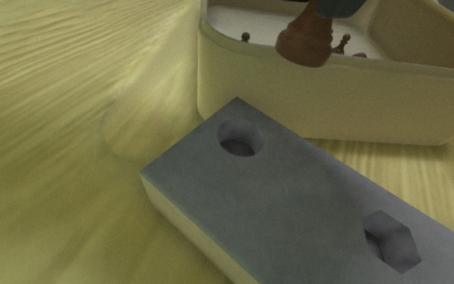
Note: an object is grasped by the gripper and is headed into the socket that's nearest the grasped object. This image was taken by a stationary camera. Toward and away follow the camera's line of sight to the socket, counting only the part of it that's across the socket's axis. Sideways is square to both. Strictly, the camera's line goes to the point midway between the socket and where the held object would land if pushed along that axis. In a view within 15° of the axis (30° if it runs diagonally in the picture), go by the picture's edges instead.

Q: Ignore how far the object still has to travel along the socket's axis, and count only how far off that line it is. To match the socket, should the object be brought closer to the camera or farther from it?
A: Closer
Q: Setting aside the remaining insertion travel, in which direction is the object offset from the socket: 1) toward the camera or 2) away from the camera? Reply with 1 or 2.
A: 2
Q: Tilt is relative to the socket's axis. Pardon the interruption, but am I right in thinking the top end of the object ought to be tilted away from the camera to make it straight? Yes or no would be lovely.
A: No
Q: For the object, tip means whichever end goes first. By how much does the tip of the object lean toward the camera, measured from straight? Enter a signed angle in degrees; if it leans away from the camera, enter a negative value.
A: 8°
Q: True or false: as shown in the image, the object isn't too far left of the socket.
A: True
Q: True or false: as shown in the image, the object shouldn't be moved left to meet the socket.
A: False
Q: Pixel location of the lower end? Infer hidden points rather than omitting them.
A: (299, 55)
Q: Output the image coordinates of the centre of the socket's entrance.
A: (241, 136)
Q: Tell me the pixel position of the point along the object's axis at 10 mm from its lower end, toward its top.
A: (316, 17)
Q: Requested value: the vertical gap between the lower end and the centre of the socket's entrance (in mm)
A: 35
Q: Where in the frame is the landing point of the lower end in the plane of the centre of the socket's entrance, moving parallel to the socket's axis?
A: (265, 130)
